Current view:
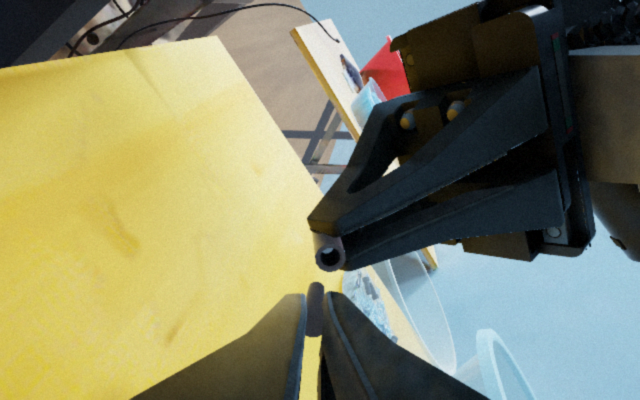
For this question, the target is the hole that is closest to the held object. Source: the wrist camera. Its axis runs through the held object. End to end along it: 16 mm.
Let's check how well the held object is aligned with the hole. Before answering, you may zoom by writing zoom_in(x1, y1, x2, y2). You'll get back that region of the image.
zoom_in(250, 200, 370, 320)
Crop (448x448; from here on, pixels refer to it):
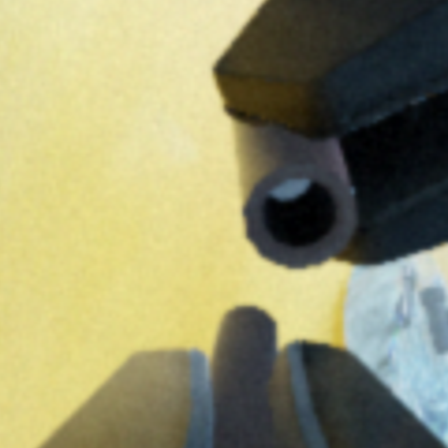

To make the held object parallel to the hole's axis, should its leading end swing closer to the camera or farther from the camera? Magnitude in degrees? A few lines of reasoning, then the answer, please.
Leading end at [247, 331]
10 mm back along its center line: [239, 414]
If it were straight, that would be at [252, 402]
The difference has a component of 10.8 px farther from the camera
At about 13.21 px/mm, that's 10.8 / 13.21 = 0.8 mm
Its rear end leans asin(0.8 / 10) = 5° that way, so its leading end points closer to the camera
=> 5 degrees farther

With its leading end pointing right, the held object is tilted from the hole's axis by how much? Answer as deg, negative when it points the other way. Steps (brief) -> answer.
Leading end at [247, 331]
10 mm back along its center line: [239, 414]
If it were straight, that would be at [252, 402]
The difference has a component of 14.6 px left
At about 14.82 px/mm, that's 14.6 / 14.82 = 1.0 mm
Its rear end leans asin(1.0 / 10) = 6° that way, so its leading end points right
=> 6

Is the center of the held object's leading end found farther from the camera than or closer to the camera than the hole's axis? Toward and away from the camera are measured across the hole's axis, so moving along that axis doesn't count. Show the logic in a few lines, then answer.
Leading end at [247, 331], hole at [300, 216]
Gap along the axis ≈ 1.4 mm
Pushed straight in, it lands at [247, 322]
Its miss has a component of 98.3 px farther from the camera
Scale that way ≈ 12.33 px/mm
Offset = 98.3 / 12.33 = 8.0 mm
=> farther

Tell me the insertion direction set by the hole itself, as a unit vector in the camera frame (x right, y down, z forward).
[-0.04, -0.26, 0.96]

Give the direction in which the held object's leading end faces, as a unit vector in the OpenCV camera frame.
[0.05, -0.35, 0.94]

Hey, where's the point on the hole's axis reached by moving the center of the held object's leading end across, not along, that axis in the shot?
[301, 224]

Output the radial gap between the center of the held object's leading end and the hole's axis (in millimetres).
9.3
